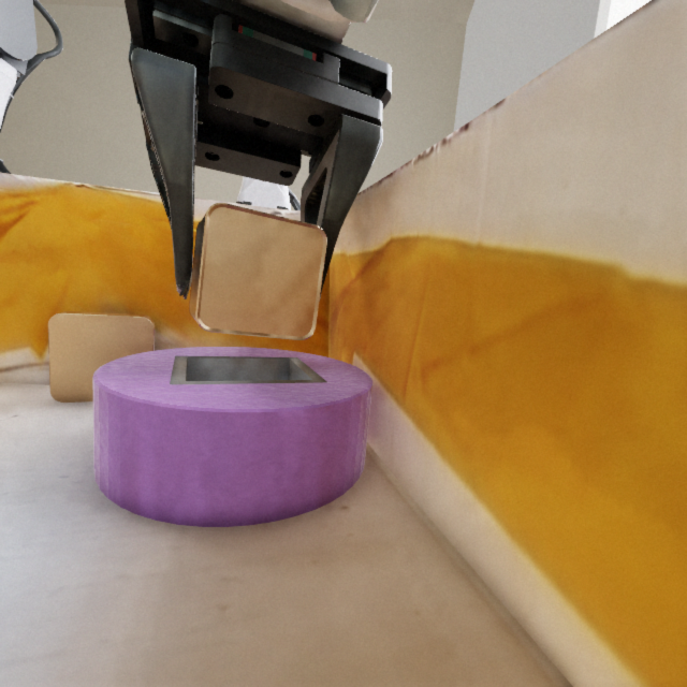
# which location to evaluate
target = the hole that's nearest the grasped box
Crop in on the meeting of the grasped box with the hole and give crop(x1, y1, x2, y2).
crop(100, 180, 360, 440)
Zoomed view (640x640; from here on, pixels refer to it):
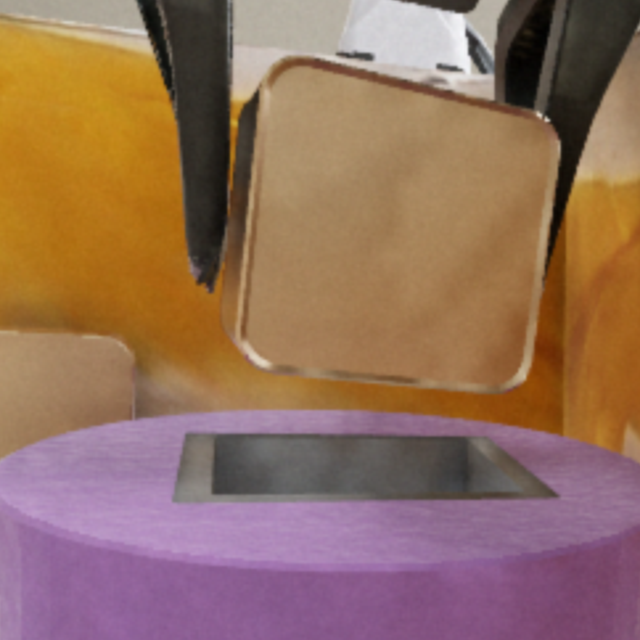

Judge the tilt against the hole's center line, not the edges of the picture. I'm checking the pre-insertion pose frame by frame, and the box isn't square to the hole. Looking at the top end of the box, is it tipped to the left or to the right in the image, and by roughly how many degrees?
To the right, about 4°

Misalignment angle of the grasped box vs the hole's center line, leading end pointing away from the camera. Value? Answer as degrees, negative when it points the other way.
-1

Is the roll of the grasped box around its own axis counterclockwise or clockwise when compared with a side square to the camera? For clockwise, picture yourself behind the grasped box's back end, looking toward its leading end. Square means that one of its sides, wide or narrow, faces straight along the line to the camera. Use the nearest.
counterclockwise

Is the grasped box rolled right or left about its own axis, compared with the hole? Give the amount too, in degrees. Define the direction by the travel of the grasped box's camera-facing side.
3° right

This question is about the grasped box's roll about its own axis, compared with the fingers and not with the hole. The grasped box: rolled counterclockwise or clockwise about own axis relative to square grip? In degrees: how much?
4° counterclockwise

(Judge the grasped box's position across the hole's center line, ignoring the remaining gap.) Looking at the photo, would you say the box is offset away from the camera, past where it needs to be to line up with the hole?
Yes

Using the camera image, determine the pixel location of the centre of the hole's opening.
(361, 462)

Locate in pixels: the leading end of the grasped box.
(365, 371)

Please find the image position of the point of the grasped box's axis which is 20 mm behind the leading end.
(378, 257)

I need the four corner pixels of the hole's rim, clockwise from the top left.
(214, 437), (468, 440), (527, 491), (208, 495)

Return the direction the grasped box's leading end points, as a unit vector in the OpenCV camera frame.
[-0.14, 0.98, 0.11]

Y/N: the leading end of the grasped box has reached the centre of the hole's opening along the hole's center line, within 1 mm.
no

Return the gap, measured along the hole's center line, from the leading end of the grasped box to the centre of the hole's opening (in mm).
15.3

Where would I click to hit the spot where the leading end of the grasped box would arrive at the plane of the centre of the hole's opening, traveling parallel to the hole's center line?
(361, 457)
